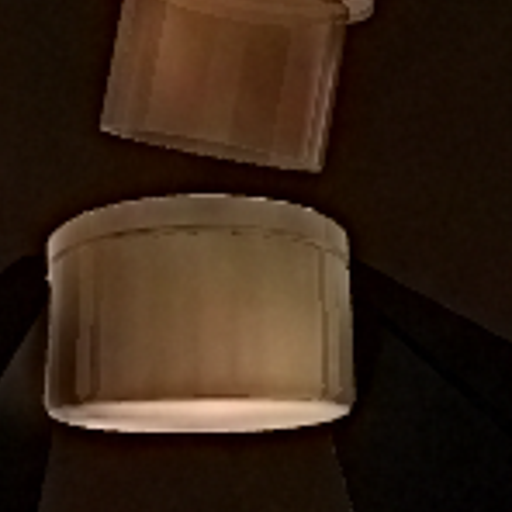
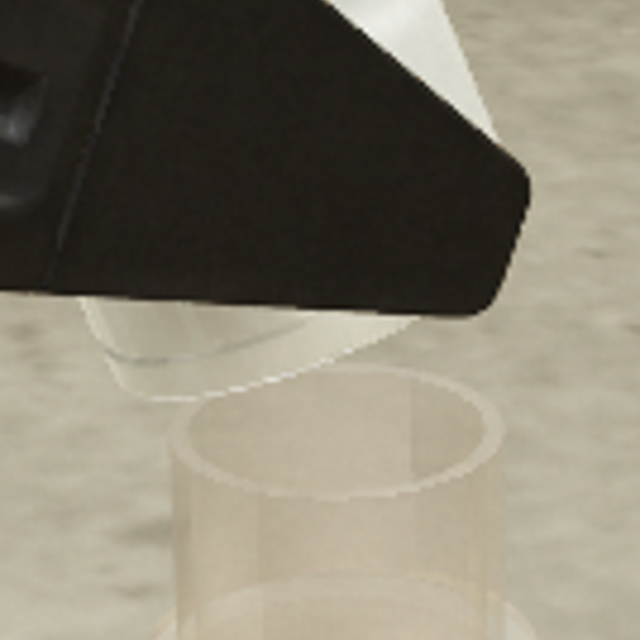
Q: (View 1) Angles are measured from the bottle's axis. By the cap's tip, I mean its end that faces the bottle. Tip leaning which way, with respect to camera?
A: Away from the camera.

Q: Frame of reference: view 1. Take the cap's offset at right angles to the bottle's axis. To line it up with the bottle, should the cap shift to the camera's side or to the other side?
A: the other side

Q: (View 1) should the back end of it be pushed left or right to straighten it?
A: left
